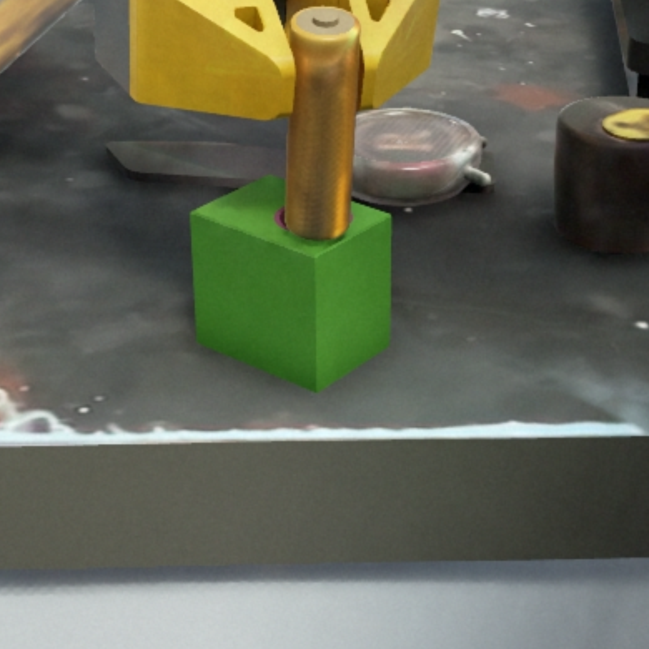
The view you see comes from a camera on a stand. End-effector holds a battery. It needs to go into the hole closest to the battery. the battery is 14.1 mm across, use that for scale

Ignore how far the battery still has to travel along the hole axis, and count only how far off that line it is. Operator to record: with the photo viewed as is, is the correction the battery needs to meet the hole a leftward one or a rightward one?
Leftward
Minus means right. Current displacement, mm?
-0.9 mm
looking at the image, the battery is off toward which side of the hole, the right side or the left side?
the right side
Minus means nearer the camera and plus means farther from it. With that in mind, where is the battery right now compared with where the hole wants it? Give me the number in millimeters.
-7.7 mm
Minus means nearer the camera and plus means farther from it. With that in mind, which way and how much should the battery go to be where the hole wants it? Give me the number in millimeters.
+7.7 mm
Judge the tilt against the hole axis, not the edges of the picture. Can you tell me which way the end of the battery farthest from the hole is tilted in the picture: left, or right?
Right
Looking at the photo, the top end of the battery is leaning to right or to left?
right
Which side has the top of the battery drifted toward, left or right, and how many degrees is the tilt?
Right, 2°
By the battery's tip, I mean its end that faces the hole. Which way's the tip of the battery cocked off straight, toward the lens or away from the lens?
Away
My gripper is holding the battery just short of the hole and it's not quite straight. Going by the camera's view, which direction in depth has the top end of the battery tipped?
Toward the camera
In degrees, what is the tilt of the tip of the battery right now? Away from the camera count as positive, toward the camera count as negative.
+10°
